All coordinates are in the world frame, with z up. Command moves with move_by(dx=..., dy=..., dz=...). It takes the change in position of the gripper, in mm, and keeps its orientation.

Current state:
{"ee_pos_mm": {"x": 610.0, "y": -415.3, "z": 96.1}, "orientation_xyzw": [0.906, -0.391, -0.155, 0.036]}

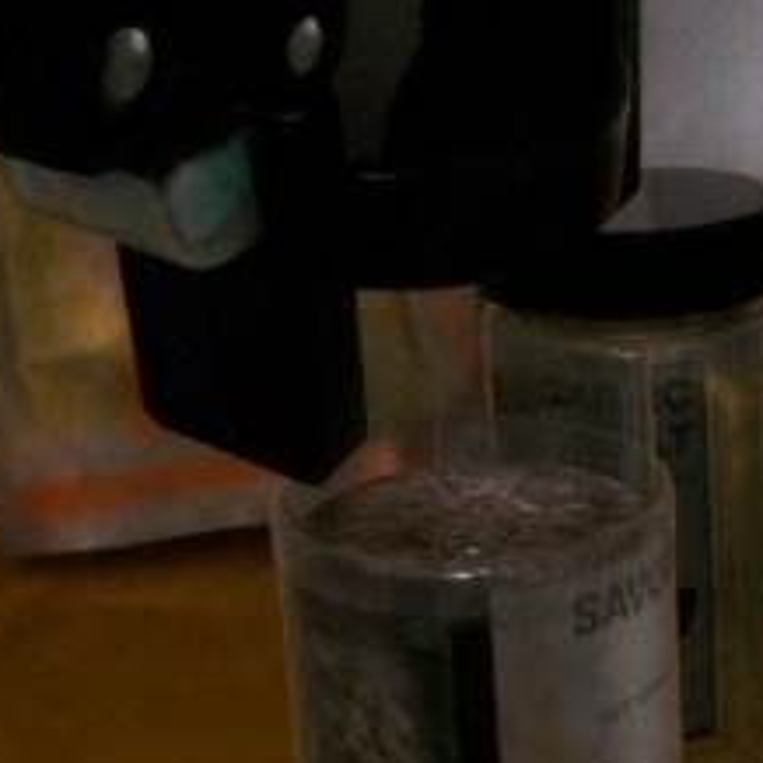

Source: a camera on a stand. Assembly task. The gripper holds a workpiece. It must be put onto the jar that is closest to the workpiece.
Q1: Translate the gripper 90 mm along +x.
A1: move_by(dx=90.0, dy=0.0, dz=0.0)

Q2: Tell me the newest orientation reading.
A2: [0.906, -0.391, -0.155, 0.036]
